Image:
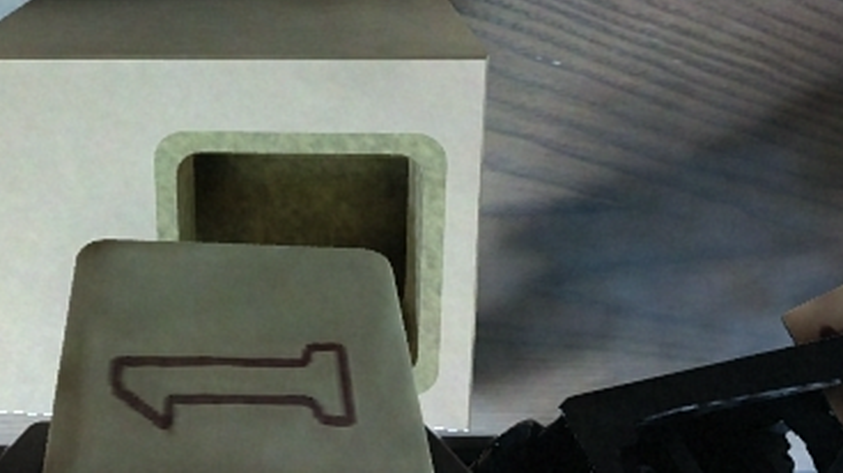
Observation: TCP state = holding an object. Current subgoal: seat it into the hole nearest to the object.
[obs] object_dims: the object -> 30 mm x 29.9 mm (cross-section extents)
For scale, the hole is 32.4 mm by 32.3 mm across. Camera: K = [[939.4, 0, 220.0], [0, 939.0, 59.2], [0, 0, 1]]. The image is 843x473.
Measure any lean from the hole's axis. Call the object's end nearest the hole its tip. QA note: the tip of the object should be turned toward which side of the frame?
Right
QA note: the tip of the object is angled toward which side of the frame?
Left
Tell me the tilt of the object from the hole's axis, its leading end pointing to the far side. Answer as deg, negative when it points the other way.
-20
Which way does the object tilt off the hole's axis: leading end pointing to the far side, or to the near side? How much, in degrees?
20° to the near side
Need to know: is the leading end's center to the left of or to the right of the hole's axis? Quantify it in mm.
7.6 mm left
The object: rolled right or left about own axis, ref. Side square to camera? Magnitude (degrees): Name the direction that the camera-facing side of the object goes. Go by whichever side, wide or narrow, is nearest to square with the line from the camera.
5° right
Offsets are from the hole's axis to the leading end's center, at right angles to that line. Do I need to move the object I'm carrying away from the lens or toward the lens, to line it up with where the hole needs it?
I need to move it away from the lens.
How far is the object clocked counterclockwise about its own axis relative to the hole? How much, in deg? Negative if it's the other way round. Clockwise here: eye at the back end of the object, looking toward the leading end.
-6
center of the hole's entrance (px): [298, 267]
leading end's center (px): [225, 344]
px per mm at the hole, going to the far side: 6.8
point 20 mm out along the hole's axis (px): [296, 349]
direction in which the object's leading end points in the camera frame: [-0.01, -0.58, 0.81]
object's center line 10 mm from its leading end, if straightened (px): [216, 403]
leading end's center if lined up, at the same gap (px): [294, 403]
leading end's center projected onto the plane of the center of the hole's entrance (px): [245, 221]
